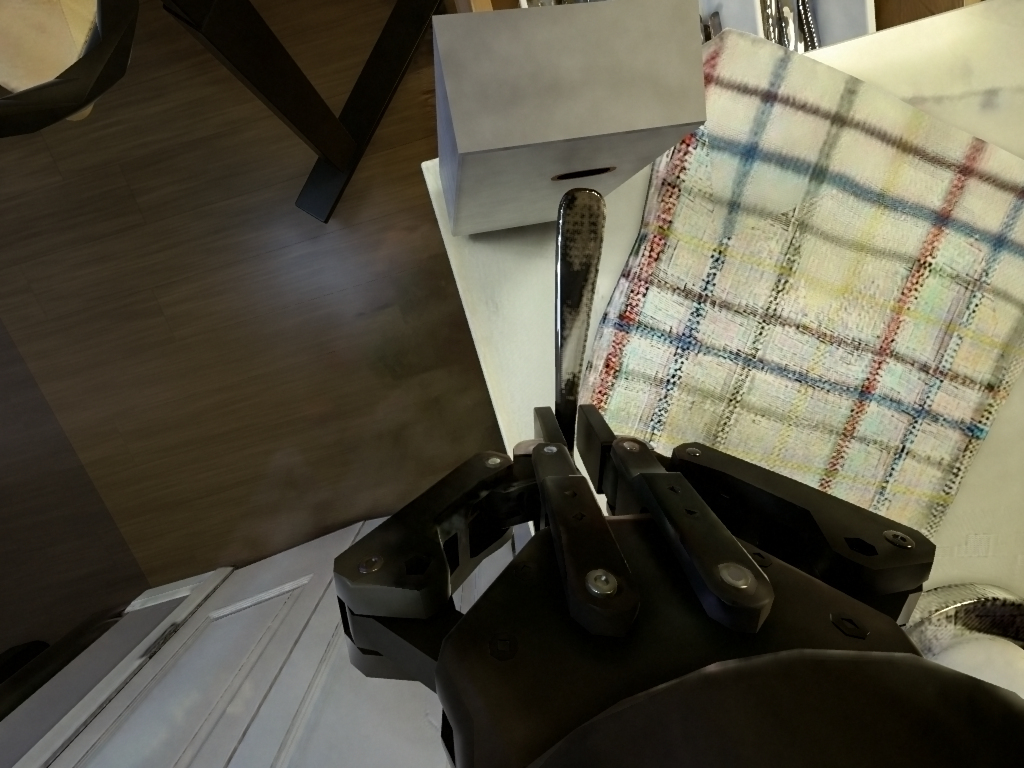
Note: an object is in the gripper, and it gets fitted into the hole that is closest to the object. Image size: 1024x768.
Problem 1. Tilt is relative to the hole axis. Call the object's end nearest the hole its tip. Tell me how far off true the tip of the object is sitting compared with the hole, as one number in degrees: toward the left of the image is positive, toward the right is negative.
-13.4°
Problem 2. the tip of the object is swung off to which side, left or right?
right
